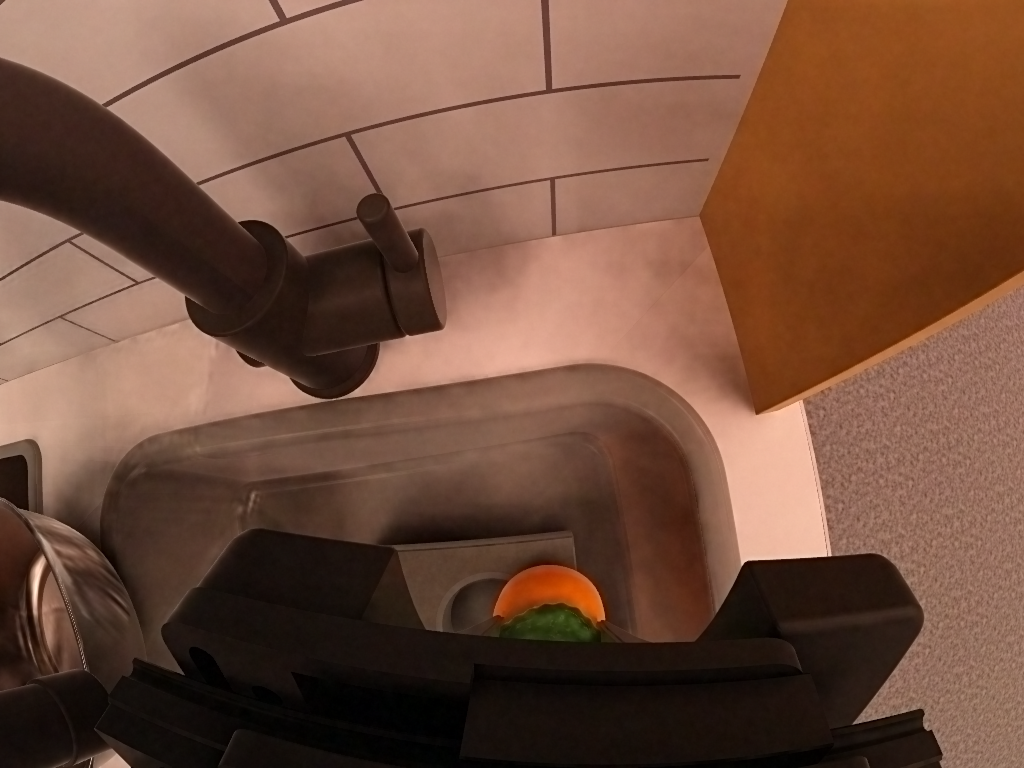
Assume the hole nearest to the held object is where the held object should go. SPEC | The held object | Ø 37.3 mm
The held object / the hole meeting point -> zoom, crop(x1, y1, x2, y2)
crop(360, 408, 720, 768)
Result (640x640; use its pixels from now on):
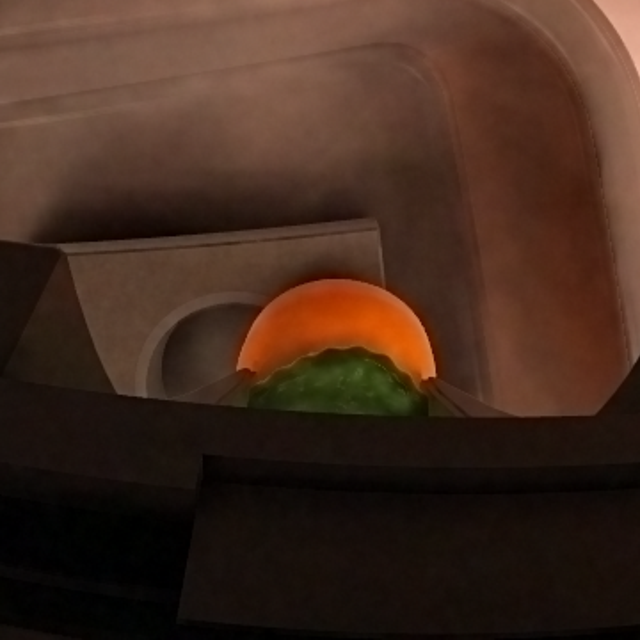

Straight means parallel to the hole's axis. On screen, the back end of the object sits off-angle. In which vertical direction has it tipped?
Down

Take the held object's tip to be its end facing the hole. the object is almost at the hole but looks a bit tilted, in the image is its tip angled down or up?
its tip is angled up.

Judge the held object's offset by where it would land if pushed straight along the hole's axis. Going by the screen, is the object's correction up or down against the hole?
The correction is down on the screen.

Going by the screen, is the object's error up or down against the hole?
The error is up on the screen.
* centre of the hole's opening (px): x=236, y=391
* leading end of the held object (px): x=337, y=365
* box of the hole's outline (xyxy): [146, 302, 328, 475]
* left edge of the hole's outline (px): x=145, y=387
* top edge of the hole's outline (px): x=236, y=302
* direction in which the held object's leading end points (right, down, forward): [0.09, 0.12, 0.99]
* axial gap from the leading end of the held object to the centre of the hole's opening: 7.0 mm
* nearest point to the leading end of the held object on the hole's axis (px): x=232, y=399
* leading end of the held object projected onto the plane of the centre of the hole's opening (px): x=337, y=358
